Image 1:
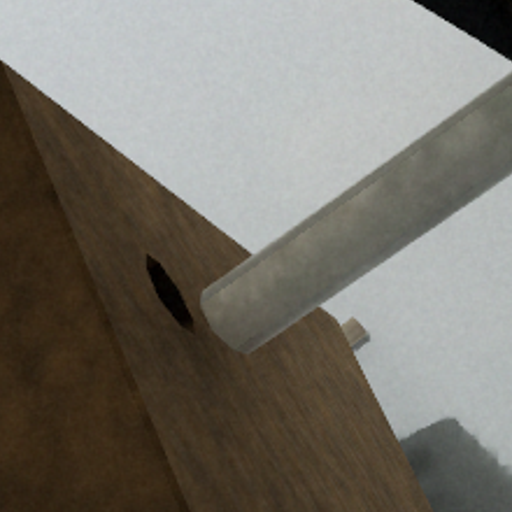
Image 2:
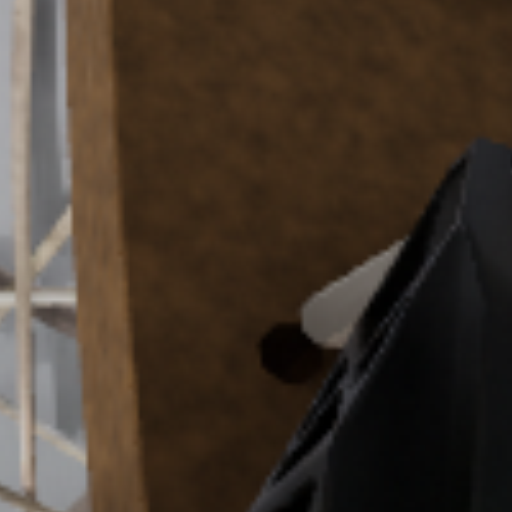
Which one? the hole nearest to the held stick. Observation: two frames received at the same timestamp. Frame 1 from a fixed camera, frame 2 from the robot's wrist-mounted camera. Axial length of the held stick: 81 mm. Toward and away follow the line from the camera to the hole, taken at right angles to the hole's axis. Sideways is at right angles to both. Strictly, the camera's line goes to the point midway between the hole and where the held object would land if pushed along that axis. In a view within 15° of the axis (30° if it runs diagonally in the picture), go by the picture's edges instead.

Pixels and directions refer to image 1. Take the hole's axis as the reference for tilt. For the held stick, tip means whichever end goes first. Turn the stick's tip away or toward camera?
toward
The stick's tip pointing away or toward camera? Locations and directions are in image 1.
away
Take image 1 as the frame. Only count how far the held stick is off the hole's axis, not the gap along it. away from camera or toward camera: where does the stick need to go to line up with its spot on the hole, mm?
toward camera, 1 mm
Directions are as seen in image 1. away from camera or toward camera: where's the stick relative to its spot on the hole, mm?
away from camera, 1 mm
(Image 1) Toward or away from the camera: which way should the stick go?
Toward the camera
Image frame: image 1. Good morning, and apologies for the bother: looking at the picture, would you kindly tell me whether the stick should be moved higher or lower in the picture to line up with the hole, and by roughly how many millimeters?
Higher, by 5 mm
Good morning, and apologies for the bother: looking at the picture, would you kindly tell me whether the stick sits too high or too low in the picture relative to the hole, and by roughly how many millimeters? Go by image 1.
Too low, by 5 mm
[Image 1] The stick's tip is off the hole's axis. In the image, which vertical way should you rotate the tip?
Up
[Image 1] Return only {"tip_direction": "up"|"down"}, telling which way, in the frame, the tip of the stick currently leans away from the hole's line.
{"tip_direction": "down"}
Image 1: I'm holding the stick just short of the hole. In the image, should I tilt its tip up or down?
Up
